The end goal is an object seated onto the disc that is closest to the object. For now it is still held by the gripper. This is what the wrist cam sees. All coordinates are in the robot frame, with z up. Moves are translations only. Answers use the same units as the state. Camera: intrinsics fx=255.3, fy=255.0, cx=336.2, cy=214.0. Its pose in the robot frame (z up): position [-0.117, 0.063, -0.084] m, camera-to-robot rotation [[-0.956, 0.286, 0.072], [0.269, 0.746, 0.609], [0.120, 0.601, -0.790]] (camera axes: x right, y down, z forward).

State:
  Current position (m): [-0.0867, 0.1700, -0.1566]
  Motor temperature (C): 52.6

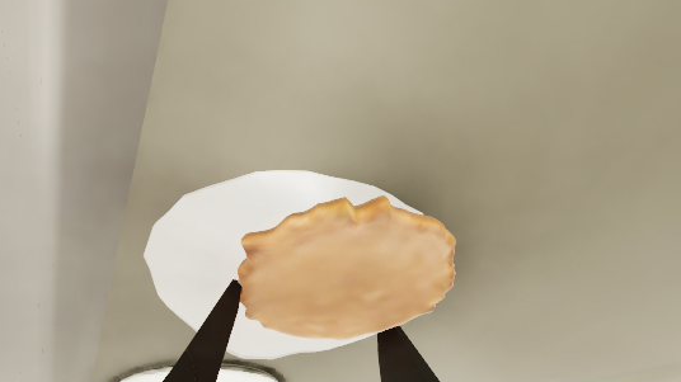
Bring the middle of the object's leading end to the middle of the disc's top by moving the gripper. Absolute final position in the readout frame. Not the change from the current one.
[-0.0631, 0.1806, -0.1634]
